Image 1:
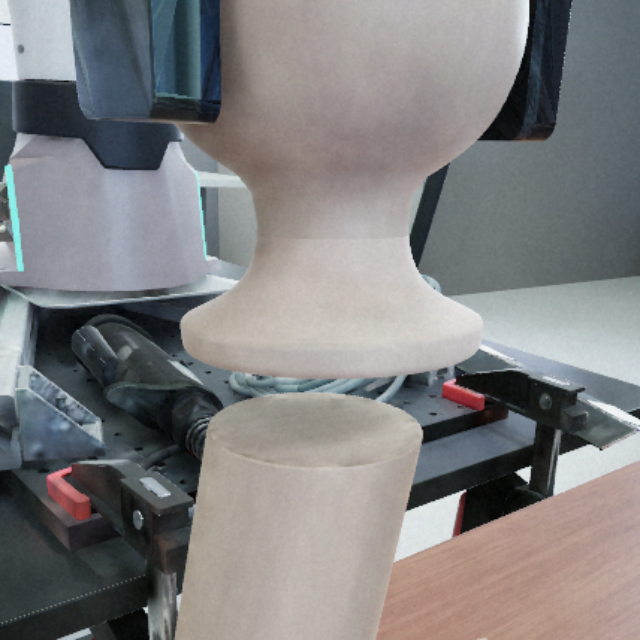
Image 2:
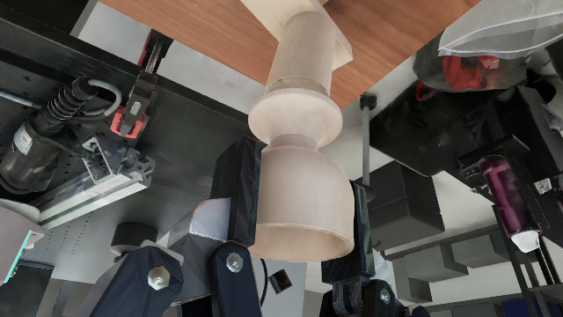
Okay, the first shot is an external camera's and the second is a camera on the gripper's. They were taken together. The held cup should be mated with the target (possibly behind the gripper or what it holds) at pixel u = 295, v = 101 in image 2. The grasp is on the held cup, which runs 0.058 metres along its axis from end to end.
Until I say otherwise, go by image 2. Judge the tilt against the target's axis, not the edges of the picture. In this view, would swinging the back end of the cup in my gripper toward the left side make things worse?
Yes

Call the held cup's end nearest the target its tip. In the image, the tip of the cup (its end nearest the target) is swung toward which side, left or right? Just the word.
right

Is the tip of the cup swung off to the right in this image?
Yes.

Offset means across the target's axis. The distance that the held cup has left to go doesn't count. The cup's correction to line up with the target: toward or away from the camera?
Away

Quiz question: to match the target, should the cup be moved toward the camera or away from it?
Away from it

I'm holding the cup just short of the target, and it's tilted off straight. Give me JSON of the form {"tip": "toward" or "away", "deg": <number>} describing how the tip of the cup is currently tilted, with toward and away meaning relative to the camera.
{"tip": "toward", "deg": 3.1}

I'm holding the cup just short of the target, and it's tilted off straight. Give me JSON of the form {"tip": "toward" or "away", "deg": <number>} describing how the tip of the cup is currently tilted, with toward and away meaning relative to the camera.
{"tip": "toward", "deg": 3.1}
